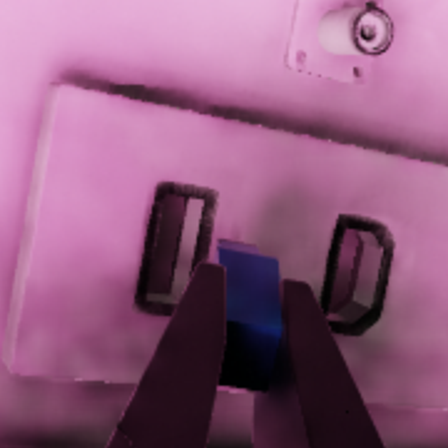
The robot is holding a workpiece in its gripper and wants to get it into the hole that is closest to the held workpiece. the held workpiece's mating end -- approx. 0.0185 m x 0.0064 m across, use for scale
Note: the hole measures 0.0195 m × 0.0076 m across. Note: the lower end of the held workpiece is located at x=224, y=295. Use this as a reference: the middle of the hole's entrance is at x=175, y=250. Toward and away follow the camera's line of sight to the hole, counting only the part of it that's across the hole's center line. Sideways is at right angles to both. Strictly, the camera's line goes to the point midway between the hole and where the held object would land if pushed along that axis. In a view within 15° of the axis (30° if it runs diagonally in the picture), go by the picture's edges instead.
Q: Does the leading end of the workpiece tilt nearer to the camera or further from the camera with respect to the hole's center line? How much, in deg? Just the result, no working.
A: Further, 9°
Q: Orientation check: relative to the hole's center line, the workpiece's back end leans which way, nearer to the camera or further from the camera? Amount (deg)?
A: Nearer, 9°
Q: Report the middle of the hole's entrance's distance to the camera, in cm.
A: 19.4 cm
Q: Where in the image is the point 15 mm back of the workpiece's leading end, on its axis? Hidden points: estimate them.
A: x=235, y=327
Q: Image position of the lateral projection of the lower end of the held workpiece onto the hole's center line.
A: x=214, y=273
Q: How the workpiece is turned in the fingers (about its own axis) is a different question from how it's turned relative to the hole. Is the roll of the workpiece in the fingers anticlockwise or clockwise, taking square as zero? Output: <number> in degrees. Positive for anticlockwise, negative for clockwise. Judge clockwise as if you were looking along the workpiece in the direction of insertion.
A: 0
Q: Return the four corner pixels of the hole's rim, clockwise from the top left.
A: x=165, y=193, x=205, y=200, x=185, y=306, x=144, y=301
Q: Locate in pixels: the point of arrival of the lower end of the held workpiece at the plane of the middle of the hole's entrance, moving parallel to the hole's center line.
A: x=185, y=270
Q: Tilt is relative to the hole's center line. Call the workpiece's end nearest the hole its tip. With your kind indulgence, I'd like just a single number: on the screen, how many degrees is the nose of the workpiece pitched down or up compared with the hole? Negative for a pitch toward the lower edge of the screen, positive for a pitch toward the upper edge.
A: +12°
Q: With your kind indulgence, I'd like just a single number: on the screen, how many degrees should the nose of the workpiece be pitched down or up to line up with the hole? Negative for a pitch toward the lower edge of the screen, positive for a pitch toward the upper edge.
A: -12°
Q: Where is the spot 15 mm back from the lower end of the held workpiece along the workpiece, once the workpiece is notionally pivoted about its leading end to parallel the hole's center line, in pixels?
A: x=259, y=316
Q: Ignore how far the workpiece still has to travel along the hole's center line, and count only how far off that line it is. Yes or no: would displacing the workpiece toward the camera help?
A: Yes
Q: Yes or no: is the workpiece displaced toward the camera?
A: No
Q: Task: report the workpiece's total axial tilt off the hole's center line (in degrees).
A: 15°
